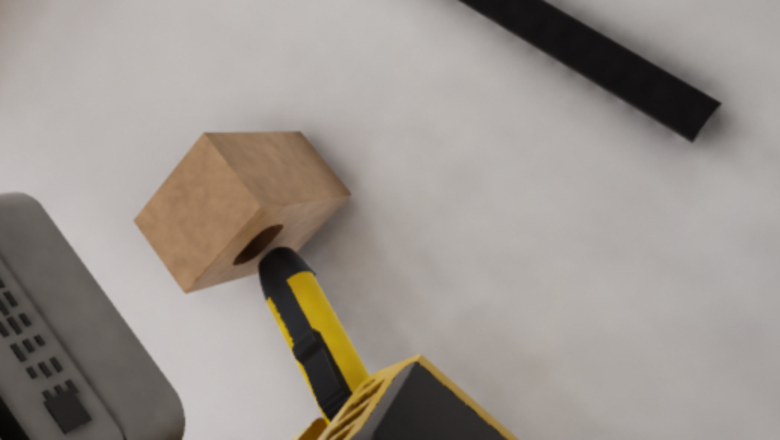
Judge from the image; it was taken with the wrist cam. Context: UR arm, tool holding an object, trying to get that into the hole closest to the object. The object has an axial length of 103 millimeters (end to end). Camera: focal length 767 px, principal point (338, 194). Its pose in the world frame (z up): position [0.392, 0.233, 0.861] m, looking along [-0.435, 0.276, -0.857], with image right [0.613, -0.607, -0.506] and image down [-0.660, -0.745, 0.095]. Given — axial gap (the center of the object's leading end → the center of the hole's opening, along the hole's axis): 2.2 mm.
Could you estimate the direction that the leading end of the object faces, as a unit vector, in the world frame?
[0.02, 0.97, -0.23]
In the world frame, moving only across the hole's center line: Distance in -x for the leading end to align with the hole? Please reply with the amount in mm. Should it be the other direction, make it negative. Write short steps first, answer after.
Move right ≈ -1.5 mm, along [0.83, 0.00, -0.56]
Move away from the camera ≈ -9.8 mm, along [-0.56, 0.00, -0.83]
x: -1.5 × 0.83 + -9.8 × -0.56 = 4.2 mm
Answer: -4.2
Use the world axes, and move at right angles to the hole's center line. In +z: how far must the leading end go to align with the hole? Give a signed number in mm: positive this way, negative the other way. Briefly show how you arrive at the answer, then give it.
Move right ≈ -1.5 mm, along [0.83, 0.00, -0.56]
Move away from the camera ≈ -9.8 mm, along [-0.56, 0.00, -0.83]
z: -1.5 × -0.56 + -9.8 × -0.83 = 9.0 mm
Answer: 9.0
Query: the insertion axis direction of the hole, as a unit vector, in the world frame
[0.00, 1.00, 0.00]
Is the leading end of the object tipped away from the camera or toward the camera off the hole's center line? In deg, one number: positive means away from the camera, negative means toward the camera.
10
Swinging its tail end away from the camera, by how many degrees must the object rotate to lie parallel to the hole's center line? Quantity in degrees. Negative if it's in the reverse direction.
10
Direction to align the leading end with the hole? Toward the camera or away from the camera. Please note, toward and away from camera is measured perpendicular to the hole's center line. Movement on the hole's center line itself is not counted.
Toward
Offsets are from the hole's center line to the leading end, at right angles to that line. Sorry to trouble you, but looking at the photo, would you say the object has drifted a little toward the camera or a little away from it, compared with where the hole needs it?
away
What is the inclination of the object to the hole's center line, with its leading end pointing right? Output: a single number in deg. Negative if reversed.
8
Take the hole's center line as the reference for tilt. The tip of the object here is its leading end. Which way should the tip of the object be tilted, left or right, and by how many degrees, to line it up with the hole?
Left, 8 degrees
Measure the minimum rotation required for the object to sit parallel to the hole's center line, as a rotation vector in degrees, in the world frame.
[13, 0, 1]
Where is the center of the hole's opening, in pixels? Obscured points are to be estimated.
(258, 244)
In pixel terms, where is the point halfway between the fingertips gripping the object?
(358, 414)
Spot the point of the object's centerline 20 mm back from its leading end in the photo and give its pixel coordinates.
(307, 319)
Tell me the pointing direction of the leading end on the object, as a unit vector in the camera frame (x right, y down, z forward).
[-0.46, -0.76, 0.46]
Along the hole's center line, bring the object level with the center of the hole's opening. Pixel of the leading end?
(269, 249)
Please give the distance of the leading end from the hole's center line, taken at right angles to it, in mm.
10.0 mm
